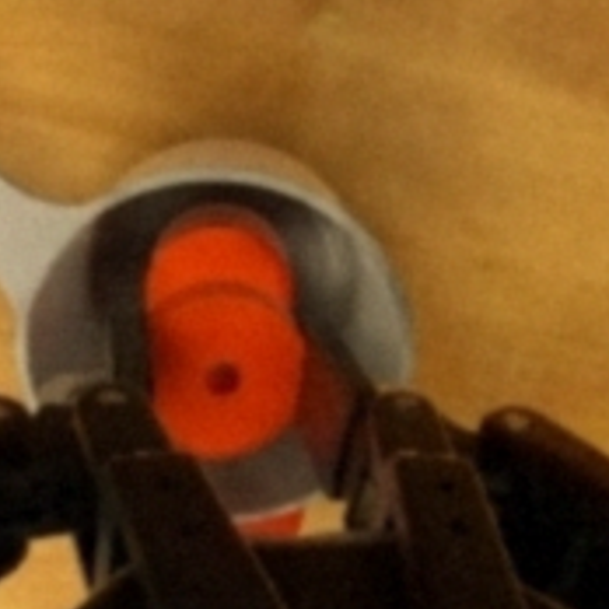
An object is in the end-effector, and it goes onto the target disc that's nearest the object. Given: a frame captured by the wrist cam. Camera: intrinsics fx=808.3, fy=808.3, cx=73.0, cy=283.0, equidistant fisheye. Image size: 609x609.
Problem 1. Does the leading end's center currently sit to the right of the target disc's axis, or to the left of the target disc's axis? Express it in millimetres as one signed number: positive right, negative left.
0.4

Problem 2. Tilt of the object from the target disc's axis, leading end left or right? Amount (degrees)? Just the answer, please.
10° left

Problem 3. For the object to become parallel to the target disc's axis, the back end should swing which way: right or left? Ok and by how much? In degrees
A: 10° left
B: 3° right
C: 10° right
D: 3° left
A

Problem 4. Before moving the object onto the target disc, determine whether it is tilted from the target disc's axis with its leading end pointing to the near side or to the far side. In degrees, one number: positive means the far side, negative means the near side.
2

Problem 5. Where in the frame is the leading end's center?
(215, 360)

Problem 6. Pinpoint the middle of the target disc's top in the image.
(218, 296)

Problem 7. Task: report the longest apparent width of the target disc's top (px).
148

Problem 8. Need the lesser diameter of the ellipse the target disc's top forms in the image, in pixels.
137

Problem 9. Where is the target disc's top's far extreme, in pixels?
(213, 362)

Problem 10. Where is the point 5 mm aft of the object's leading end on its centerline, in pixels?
(218, 370)

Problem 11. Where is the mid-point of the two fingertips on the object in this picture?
(216, 354)

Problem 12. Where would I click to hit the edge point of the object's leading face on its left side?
(127, 358)

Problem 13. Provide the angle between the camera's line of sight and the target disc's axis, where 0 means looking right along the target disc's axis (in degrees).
23

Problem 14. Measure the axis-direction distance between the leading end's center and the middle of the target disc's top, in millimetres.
34.1

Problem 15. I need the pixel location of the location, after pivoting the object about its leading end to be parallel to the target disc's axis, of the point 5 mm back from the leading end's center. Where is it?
(214, 371)

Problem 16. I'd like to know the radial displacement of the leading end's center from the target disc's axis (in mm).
0.4
